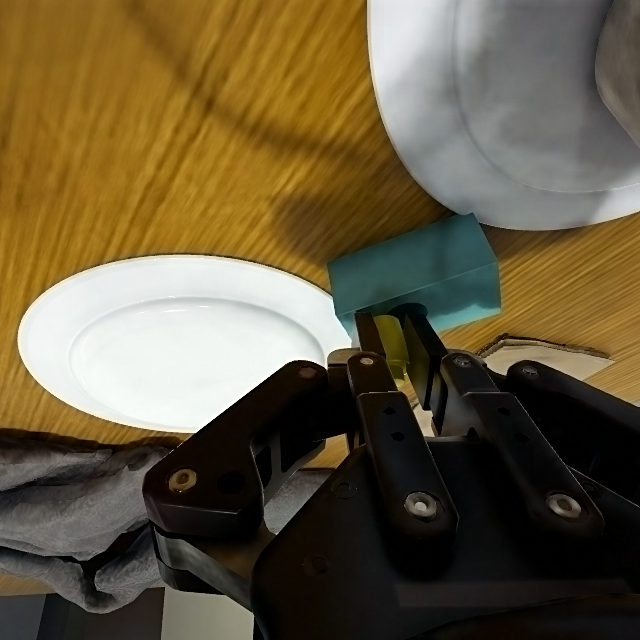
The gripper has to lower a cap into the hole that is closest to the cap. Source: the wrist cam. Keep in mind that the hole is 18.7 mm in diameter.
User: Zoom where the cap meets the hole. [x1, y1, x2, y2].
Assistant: [270, 230, 450, 410]
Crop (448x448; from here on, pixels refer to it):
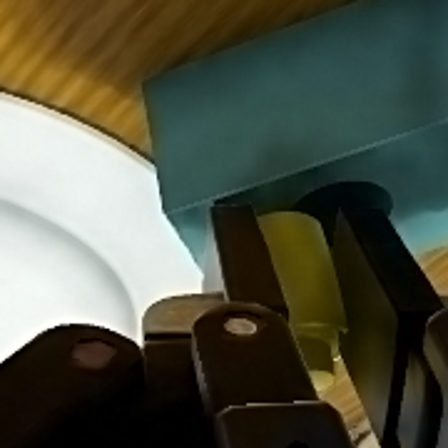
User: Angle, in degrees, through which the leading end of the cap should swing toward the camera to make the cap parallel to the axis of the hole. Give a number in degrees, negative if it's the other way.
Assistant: -4
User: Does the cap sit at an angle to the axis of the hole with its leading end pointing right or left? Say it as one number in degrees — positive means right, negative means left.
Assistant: 3
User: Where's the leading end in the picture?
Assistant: [276, 235]
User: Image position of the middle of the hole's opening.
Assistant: [338, 215]
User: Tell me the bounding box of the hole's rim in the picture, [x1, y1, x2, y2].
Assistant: [284, 180, 392, 247]
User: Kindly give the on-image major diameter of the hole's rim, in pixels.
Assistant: 111 px
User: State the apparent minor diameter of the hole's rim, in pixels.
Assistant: 61 px
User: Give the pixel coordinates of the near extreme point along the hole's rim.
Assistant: [331, 184]
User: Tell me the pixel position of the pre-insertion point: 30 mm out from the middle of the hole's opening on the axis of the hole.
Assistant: [384, 369]
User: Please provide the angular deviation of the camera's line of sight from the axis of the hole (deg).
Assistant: 56 degrees
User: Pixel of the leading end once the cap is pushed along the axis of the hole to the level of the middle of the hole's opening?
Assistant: [273, 222]
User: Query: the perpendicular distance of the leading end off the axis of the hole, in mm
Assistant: 11.3 mm
